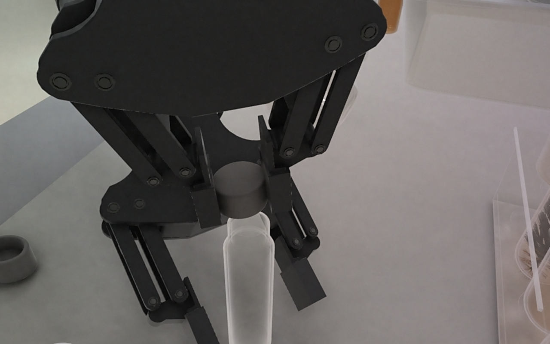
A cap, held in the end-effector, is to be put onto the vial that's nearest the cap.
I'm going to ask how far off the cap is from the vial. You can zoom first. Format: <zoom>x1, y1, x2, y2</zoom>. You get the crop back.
<zoom>180, 170, 280, 270</zoom>
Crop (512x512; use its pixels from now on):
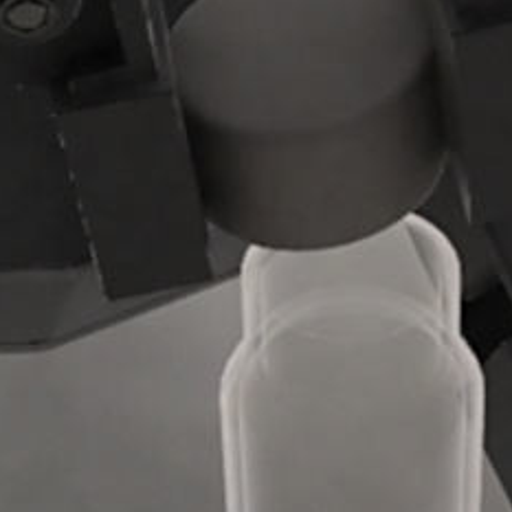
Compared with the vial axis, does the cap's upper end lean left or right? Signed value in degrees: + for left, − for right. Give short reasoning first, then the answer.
Lower end at [318, 158]
10 mm back along its center line: [301, 62]
If it were straight, that would be at [316, 54]
The difference has a component of 15.2 px left
At about 13.6 px/mm, that's 15.2 / 13.6 = 1.1 mm
Its upper end leans asin(1.1 / 10) = 6° that way, so its lower end points right
Answer: +6
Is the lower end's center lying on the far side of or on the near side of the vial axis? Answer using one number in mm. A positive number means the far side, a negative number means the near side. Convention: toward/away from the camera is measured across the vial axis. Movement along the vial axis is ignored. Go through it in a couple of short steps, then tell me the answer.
Lower end at [318, 158], vial at [351, 257]
Gap along the axis ≈ 3.0 mm
Pushed straight on, it lands at [318, 188]
Its miss has a component of 69.5 px to the far side
Scale that way ≈ 8.75 px/mm
Offset = 69.5 / 8.75 = 7.9 mm
Answer: +7.9
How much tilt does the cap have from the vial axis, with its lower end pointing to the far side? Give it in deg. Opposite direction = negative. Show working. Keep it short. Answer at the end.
Lower end at [318, 158]
10 mm back along its center line: [301, 62]
If it were straight, that would be at [316, 54]
The difference has a component of 6.4 px to the near side
At about 8.2 px/mm, that's 6.4 / 8.2 = 0.8 mm
Its upper end leans asin(0.8 / 10) = 5° that way, so its lower end points to the far side
Answer: +5
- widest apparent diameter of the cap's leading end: 266 px
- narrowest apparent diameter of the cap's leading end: 183 px
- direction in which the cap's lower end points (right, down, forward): [0.08, 0.75, 0.65]
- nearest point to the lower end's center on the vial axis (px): [351, 227]
